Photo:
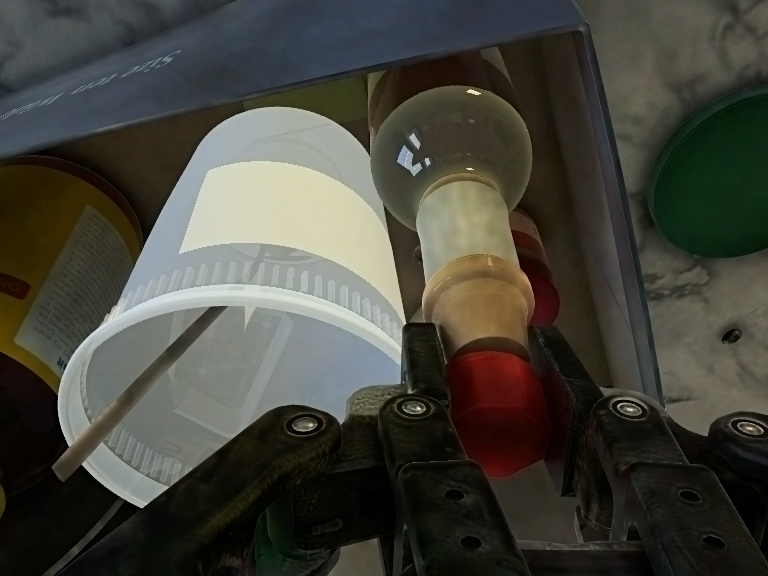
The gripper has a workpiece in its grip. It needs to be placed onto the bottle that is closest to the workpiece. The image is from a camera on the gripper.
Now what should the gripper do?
Shift the workpiece 2.1 mm to the right and 4.8 mm nearer to the camera. Then guide it straight on.
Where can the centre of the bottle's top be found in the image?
[489, 366]
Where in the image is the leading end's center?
[483, 388]
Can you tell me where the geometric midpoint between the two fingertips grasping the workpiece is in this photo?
[475, 360]
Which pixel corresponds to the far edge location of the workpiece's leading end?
[490, 423]
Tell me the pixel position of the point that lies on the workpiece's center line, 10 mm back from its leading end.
[489, 425]
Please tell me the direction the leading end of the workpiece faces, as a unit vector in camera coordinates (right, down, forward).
[-0.02, -0.65, 0.76]
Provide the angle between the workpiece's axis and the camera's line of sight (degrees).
49
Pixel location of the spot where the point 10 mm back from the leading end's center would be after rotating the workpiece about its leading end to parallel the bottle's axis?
[489, 424]
